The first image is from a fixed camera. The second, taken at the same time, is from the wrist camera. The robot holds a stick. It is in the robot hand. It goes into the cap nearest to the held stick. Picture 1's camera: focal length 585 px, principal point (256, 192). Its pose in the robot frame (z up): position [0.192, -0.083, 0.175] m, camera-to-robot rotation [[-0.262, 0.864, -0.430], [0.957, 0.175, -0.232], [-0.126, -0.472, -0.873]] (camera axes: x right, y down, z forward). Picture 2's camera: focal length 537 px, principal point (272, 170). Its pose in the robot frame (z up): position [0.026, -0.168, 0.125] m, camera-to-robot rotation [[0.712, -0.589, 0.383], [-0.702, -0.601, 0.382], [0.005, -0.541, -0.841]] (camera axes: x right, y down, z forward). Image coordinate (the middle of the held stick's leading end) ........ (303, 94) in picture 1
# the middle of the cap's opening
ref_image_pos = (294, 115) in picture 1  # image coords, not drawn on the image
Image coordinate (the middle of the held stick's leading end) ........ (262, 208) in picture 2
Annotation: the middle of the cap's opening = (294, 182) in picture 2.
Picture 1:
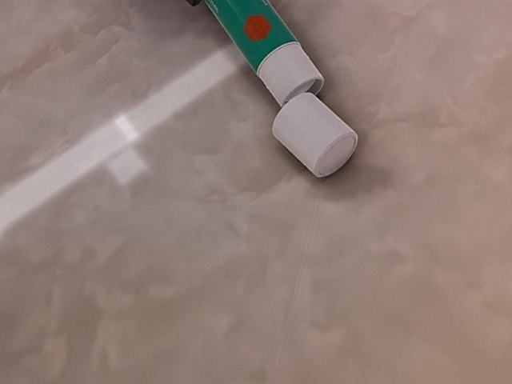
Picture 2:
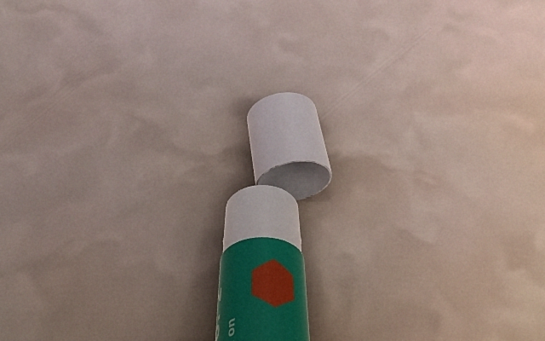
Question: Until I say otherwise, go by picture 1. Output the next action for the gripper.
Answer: Swing the stick's tail end 11° toward the bottom of the picture and 8° further from the camera, pivoting on its leading end. Shift the stick 7.6 mm toward the bottom of the picture and 4.9 mm nearer to the camera. Then slide it straight in.
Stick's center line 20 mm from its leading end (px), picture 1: (273, 52)
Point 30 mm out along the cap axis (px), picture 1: (241, 66)
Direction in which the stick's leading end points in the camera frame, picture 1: [0.53, 0.80, -0.28]
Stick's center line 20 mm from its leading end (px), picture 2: (262, 277)
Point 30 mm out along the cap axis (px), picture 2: (315, 296)
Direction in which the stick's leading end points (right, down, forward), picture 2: [-0.02, -0.71, 0.70]
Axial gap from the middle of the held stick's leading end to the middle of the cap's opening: 5.7 mm
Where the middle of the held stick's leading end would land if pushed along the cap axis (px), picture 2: (259, 189)
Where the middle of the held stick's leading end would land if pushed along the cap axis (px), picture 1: (314, 104)
